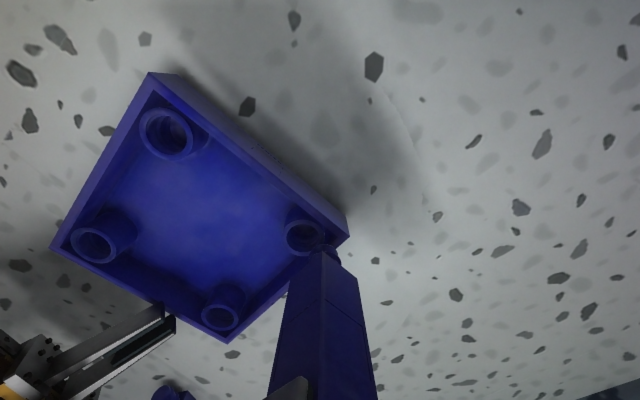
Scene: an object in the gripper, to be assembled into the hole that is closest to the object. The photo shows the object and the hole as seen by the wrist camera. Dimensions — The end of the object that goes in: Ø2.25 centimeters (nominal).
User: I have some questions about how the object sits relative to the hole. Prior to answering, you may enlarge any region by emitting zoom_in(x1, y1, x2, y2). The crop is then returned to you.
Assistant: zoom_in(240, 170, 430, 360)
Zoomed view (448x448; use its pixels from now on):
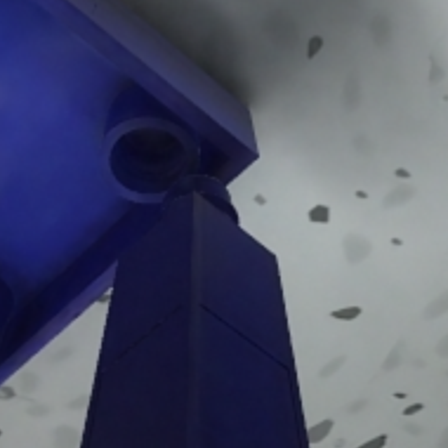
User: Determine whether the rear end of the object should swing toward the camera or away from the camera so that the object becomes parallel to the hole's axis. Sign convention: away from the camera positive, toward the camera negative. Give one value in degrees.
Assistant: 2.5
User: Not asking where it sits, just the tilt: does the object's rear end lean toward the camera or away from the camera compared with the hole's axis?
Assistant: Toward
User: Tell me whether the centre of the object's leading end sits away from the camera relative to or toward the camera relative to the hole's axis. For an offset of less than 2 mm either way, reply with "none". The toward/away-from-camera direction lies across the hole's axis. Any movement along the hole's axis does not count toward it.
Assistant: Away
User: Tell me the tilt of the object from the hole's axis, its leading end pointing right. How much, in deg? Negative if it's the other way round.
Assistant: 1.7
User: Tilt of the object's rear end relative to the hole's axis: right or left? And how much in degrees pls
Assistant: Left, 1.7 deg
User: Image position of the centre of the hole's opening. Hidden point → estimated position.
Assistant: [148, 161]
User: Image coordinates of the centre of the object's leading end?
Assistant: [197, 201]
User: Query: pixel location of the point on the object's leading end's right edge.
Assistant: [231, 203]
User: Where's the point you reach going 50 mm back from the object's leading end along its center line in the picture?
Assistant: [195, 329]
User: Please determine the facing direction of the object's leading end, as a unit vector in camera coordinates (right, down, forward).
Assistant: [0.02, -0.37, 0.93]
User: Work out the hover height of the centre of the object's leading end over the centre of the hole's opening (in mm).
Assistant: 11.8 mm
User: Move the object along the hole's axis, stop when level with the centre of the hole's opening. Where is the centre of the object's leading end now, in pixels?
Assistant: [197, 179]
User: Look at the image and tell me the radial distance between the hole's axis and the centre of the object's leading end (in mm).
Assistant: 17.0 mm
